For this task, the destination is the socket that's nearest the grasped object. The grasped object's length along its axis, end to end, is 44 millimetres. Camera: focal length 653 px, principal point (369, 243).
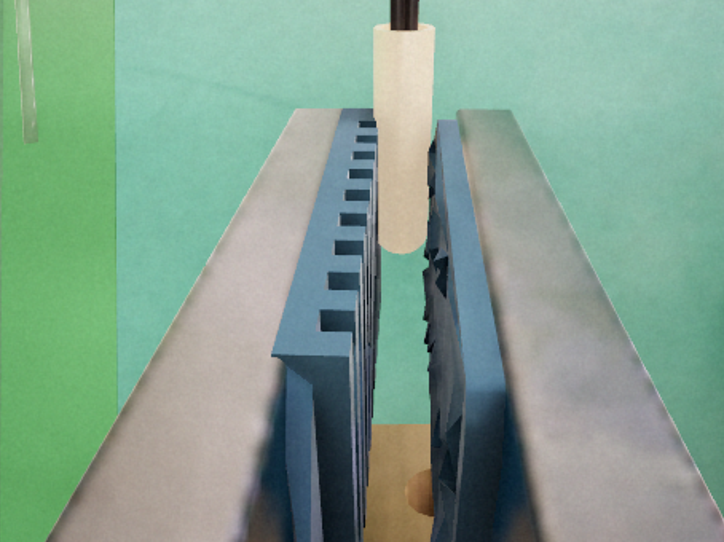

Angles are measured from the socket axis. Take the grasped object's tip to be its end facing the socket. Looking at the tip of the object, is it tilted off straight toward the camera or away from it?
Away
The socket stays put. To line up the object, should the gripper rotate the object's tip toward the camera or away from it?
Rotate the tip 4° toward the camera.
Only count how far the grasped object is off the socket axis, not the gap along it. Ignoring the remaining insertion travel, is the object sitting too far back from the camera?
Yes.
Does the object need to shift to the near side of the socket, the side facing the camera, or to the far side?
near
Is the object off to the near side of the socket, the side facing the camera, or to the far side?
far
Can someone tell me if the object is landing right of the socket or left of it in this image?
It's landing left of it.
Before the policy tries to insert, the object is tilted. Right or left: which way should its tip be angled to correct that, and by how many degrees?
Right, 3 degrees
